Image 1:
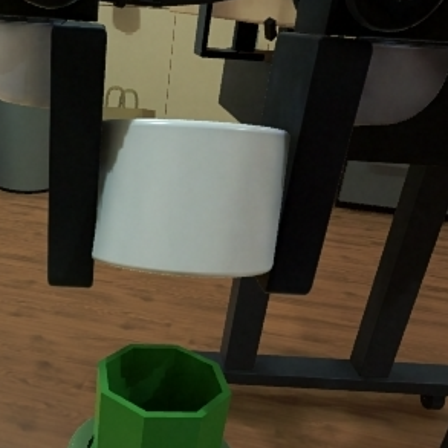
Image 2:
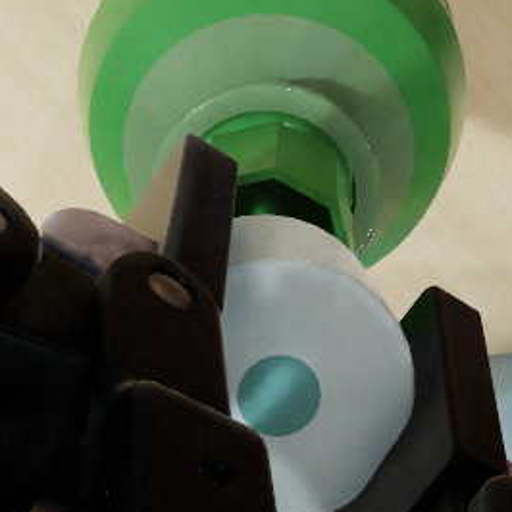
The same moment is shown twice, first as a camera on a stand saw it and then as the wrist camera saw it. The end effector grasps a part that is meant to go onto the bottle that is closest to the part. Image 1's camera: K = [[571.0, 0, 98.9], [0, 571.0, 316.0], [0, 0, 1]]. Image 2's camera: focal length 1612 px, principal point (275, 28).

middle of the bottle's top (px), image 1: (162, 377)
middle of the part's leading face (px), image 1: (177, 260)
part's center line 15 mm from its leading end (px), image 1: (186, 165)
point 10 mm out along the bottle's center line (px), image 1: (168, 329)
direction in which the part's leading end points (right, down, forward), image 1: [-0.06, 0.96, 0.26]
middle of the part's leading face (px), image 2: (258, 335)
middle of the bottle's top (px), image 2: (262, 252)
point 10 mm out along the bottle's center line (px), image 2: (260, 287)
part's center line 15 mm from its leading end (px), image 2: (273, 377)
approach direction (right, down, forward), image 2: [0.02, -0.31, 0.95]
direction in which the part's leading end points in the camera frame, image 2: [-0.12, -0.13, 0.98]
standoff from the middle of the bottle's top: 23 mm
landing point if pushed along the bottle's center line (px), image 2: (263, 250)
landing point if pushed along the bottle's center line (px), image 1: (162, 376)

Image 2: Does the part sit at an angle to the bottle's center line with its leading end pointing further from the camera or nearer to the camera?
further

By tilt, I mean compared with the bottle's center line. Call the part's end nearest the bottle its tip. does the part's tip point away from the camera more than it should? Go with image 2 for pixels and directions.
yes

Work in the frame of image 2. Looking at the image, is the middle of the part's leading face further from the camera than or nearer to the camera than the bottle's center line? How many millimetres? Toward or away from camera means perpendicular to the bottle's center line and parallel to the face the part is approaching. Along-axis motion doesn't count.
0 mm

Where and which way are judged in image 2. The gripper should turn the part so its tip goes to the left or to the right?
So the tip goes to the right.

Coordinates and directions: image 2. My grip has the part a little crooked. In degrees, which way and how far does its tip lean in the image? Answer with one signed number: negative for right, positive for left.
7.1°

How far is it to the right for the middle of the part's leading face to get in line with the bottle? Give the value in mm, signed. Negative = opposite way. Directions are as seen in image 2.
0

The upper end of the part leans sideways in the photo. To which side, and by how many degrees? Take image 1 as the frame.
Left, 1.8°

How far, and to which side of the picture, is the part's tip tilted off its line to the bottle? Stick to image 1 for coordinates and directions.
1.8° to the right
